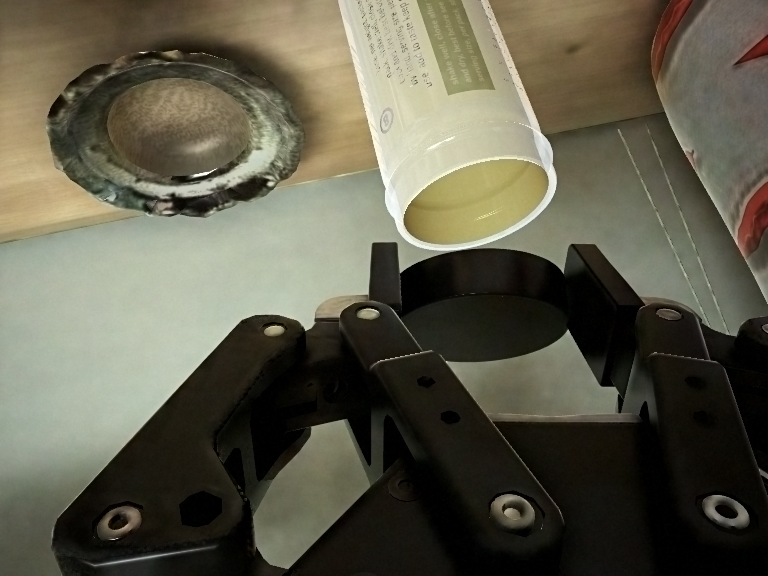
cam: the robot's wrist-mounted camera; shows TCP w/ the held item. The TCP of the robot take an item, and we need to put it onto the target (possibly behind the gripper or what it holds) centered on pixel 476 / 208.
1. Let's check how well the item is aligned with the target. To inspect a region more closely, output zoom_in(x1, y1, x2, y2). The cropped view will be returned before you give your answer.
zoom_in(310, 40, 680, 410)
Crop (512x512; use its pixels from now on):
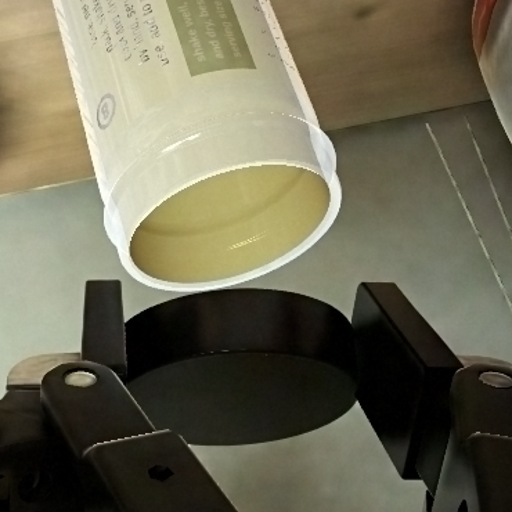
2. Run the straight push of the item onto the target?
No. Swing the item's rear end 11° right and 4° to the far side, pivoting on its leading end. Move the item 7.4 mm right and 16.6 mm to the near side. Then guide it straight on.
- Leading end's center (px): (228, 348)
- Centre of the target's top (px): (230, 232)
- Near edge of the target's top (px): (213, 168)
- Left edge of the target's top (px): (122, 268)
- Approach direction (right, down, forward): [-0.20, -0.88, 0.43]
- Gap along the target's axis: 16.9 mm
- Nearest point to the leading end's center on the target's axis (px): (254, 305)
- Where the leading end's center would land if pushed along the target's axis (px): (208, 280)
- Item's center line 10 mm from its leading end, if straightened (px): (242, 391)
